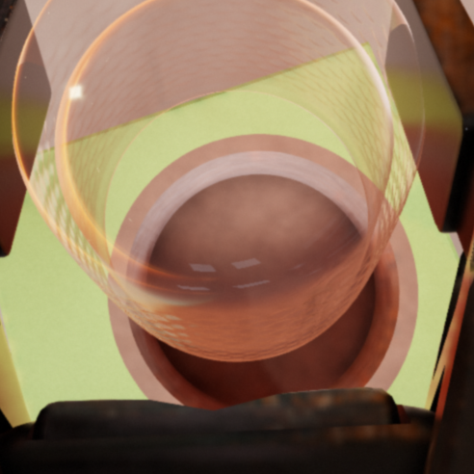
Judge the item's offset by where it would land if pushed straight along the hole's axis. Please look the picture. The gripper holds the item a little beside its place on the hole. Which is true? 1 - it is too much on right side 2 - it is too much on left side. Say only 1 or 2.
2
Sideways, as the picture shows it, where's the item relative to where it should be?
Too far left
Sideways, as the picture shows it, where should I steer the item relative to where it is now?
Further right
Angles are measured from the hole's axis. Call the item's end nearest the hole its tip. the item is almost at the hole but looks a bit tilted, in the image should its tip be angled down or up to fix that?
its tip should be angled up.
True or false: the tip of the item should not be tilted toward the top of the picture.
False
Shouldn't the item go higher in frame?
No
